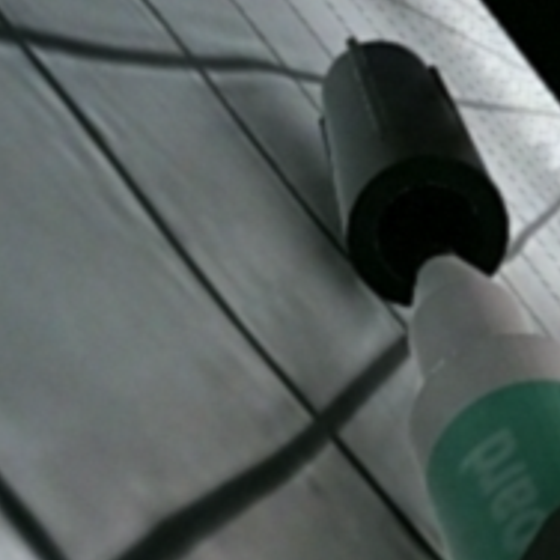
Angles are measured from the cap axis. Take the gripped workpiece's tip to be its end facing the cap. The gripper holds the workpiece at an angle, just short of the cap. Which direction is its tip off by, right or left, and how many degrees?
Left, 2 degrees

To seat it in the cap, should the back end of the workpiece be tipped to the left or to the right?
left

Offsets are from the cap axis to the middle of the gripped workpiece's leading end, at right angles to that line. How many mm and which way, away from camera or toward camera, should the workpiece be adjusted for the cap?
0.7 mm away from the camera.

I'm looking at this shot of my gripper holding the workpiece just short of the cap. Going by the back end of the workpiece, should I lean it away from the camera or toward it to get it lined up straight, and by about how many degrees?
Toward the camera, 3°

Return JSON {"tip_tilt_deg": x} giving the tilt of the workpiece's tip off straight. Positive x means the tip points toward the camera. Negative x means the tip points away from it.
{"tip_tilt_deg": 3}
